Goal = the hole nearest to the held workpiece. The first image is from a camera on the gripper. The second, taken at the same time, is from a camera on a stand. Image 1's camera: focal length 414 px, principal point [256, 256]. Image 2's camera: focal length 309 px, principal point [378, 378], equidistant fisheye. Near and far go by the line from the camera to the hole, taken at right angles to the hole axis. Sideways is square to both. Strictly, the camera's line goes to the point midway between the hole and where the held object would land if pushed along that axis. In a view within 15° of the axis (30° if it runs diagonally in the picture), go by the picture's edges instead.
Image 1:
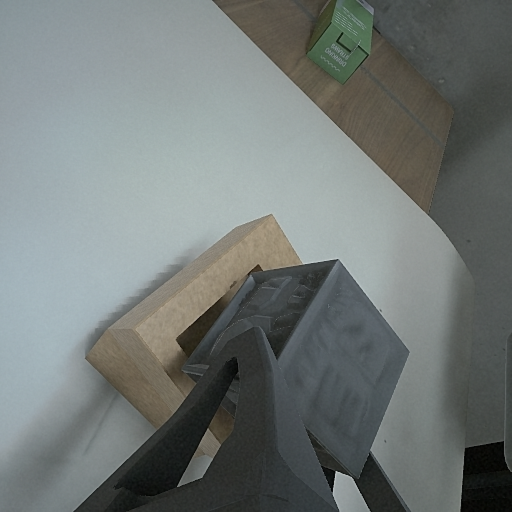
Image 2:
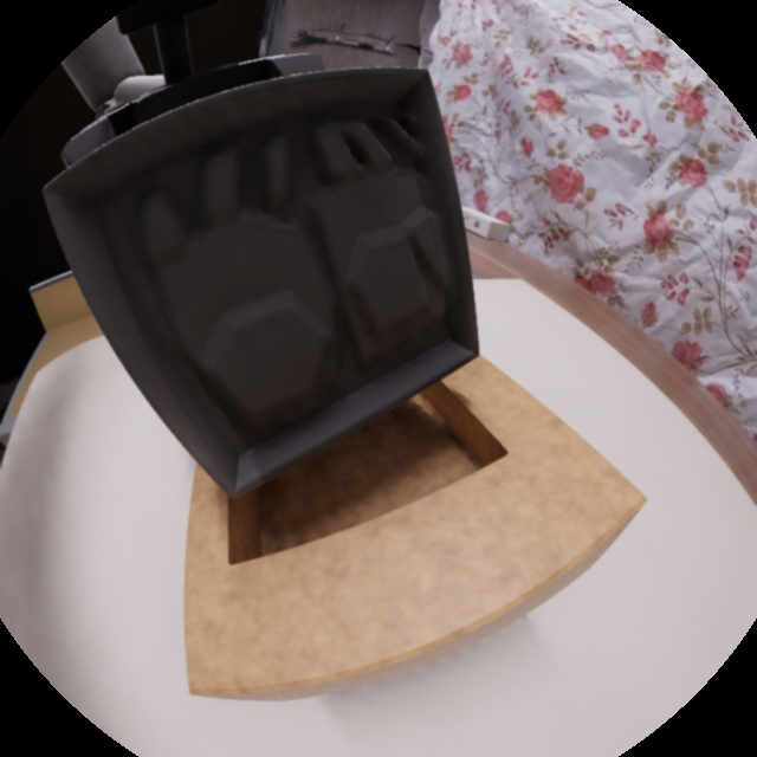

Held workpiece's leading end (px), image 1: [256, 356]
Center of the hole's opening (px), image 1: [252, 345]
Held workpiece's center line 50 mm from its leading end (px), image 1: [340, 365]
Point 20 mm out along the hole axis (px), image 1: [277, 347]
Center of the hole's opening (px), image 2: [334, 423]
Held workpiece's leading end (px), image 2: [316, 365]
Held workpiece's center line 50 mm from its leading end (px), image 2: [236, 157]
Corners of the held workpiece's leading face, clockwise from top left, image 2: [214, 372], [362, 298], [481, 356], [233, 502]
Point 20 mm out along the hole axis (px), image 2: [305, 353]
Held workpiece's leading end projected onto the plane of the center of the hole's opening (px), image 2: [332, 404]
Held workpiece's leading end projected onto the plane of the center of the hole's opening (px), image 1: [241, 354]
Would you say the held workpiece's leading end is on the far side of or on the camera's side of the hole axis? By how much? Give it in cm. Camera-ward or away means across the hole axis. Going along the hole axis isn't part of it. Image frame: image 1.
Camera's side, 0.60 cm
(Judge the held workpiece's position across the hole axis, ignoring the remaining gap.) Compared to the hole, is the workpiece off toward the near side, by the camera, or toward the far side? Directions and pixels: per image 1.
Toward the near side, 6.0 mm.
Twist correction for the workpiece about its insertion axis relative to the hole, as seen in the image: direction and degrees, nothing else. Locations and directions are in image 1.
clockwise 10.5°
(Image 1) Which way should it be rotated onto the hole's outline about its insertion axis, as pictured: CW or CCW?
CW
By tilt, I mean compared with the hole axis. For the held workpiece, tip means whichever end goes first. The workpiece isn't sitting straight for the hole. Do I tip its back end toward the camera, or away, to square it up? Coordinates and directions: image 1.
Toward
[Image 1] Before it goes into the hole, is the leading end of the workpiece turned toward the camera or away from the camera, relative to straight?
toward
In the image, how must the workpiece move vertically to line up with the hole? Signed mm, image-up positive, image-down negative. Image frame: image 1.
+4.5 mm
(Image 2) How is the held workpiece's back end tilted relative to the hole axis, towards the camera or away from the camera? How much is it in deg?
Towards, 1.0°
